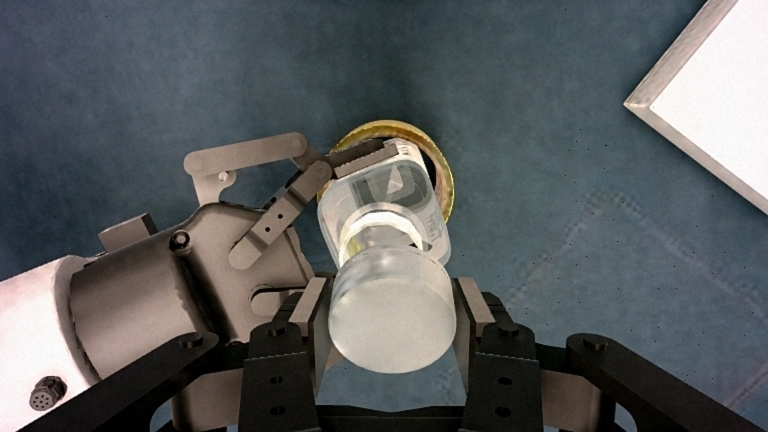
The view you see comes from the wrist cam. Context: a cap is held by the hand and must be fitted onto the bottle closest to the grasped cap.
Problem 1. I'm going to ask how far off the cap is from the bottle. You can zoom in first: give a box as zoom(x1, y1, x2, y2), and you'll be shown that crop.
zoom(290, 170, 500, 380)
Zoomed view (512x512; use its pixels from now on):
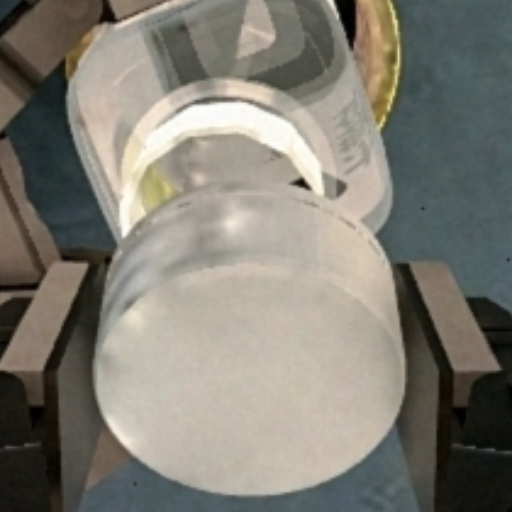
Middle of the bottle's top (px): (223, 224)
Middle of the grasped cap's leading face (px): (249, 300)
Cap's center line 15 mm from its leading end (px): (248, 373)
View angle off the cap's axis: 38.4°
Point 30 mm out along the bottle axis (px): (216, 301)
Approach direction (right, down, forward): [0.03, -0.26, 0.96]
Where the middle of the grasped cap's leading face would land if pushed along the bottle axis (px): (251, 226)
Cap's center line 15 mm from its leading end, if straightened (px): (248, 349)
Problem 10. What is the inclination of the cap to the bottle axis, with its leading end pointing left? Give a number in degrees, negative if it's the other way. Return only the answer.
+0.8
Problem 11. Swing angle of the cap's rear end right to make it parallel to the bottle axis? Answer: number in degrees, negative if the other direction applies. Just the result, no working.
-0.8
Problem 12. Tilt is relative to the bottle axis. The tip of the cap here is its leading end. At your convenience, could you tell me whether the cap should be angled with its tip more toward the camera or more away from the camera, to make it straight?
Away
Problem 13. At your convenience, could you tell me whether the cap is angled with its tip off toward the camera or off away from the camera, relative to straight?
Toward
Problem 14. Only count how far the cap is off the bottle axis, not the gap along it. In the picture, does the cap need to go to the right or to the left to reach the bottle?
It needs to go to the left.
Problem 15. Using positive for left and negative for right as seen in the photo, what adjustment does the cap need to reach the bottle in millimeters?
+5 mm
